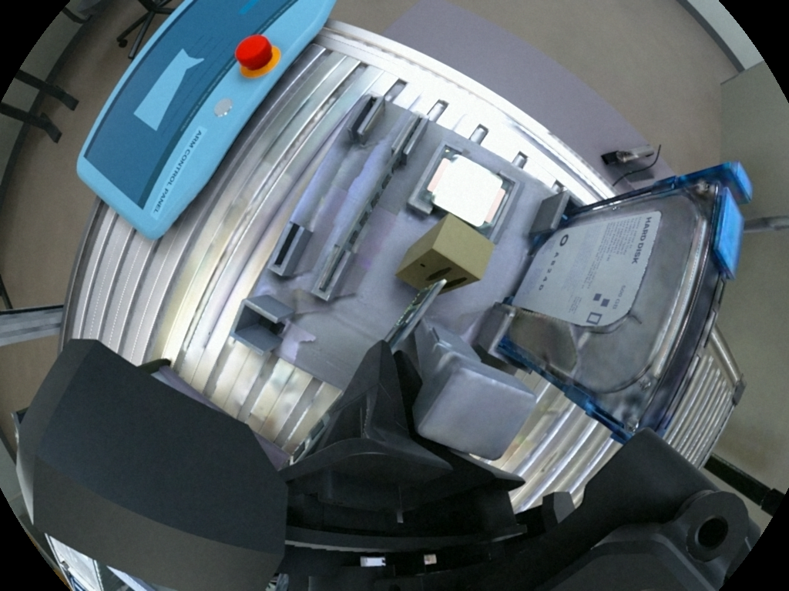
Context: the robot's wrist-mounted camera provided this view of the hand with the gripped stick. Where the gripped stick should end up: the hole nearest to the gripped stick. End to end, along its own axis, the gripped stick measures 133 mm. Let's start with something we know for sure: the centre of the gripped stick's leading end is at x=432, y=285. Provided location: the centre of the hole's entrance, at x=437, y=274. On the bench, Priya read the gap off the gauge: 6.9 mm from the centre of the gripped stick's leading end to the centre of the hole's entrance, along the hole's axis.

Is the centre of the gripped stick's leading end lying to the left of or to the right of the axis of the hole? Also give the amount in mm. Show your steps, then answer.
Leading end at x=432, y=285, hole at x=437, y=274
Gap along the axis ≈ 6.9 mm
Pushed straight in, it lands at x=437, y=275
Its miss has a component of 0.0 px to the left
Scale that way ≈ 1.84 px/mm
Offset = 0.0 / 1.84 = 0.0 mm
So: 0.0 mm
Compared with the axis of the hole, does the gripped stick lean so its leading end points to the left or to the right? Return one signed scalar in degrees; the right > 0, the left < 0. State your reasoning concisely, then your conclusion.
Leading end at x=432, y=285
50 mm back along its center line: x=375, y=360
If it were straight, that would be at x=391, y=370
The difference has a component of 18.9 px to the left
At about 2.02 px/mm, that's 18.9 / 2.02 = 9.4 mm
Its tail end leans asin(9.4 / 50) = 11° that way, so its leading end points to the right
So: +11
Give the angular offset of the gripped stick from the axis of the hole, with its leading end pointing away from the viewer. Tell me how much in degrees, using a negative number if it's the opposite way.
+3
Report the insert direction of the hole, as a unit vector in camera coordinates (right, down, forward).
[0.44, -0.86, 0.27]
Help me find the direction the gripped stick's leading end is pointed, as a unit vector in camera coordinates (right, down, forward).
[0.60, -0.74, 0.31]
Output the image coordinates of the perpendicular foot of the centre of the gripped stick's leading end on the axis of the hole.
x=432, y=285
